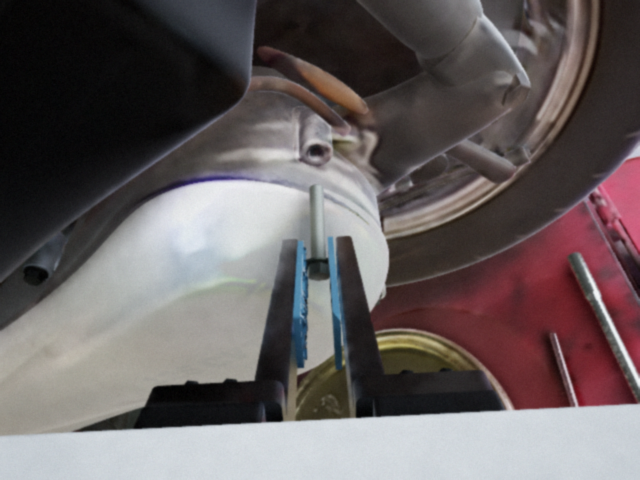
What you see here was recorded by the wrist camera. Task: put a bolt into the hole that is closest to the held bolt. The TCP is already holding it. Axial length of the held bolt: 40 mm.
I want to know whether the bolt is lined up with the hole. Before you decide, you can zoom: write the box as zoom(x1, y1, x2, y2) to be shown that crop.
zoom(250, 100, 410, 260)
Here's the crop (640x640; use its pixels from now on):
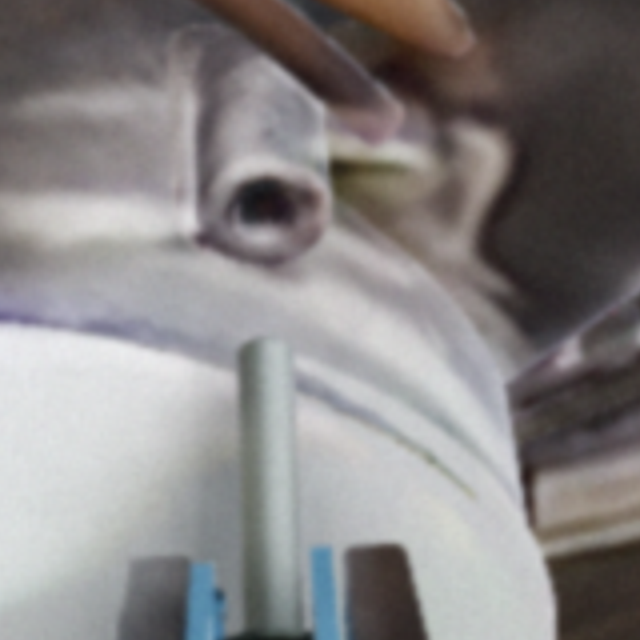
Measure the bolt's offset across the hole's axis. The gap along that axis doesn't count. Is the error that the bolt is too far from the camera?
Yes
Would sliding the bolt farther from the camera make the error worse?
Yes
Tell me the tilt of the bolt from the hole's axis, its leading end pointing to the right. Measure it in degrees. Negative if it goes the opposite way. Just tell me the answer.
0
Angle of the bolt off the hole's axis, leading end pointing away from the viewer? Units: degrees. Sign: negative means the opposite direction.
-17
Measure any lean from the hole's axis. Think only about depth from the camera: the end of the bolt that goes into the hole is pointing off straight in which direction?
Toward the camera
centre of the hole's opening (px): (263,216)
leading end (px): (265,349)
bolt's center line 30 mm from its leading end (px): (273,614)
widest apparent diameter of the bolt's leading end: 58 px
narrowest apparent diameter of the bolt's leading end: 29 px
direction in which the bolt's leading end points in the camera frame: [-0.03, -0.91, 0.42]
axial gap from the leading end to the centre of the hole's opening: 18 mm
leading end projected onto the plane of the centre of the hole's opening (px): (262,238)
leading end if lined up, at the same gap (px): (267,326)
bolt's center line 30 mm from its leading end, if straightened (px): (272,566)
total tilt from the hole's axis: 17°
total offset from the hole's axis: 3 mm
